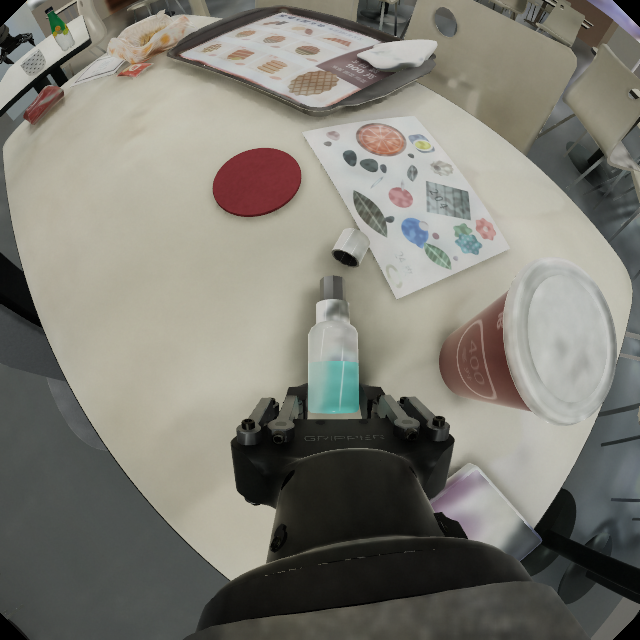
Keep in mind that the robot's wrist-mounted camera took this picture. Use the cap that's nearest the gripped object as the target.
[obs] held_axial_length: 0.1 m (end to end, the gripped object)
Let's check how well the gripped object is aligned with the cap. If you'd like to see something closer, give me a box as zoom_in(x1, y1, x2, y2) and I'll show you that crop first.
zoom_in(240, 220, 380, 360)
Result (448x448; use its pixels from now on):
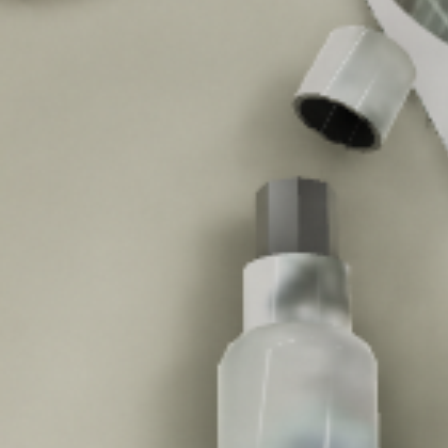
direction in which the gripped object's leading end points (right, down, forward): [0.00, -0.97, 0.26]
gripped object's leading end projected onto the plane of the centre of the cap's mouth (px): (334, 122)
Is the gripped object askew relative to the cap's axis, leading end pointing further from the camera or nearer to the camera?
further
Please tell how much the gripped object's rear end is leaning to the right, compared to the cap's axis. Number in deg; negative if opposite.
26.6
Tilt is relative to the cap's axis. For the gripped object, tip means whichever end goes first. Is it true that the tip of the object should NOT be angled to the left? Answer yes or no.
yes
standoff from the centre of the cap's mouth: 21 mm
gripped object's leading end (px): (296, 193)
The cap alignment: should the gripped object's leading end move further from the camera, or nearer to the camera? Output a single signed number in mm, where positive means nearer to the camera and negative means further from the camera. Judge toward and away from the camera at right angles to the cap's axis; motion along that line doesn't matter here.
0
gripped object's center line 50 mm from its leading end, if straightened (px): (199, 373)
